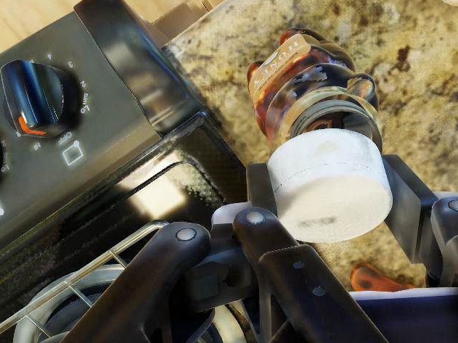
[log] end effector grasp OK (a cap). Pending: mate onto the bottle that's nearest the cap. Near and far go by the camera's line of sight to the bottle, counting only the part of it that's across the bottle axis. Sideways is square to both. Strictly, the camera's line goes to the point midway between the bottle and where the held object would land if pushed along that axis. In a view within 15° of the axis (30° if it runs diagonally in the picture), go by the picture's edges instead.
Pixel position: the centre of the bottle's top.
(338, 151)
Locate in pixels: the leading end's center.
(322, 168)
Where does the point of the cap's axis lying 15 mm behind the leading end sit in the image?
(329, 202)
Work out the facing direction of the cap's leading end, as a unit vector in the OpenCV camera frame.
[-0.03, -0.71, 0.70]
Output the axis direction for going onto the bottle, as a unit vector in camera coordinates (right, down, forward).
[0.00, -0.34, 0.94]
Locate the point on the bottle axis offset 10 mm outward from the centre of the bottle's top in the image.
(344, 161)
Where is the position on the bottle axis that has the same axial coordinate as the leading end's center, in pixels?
(344, 161)
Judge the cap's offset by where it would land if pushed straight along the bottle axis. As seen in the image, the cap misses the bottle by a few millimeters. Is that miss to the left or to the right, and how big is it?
To the left, 8 mm
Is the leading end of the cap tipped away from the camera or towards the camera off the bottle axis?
Towards
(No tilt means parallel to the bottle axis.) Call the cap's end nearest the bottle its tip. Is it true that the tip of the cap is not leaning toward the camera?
No
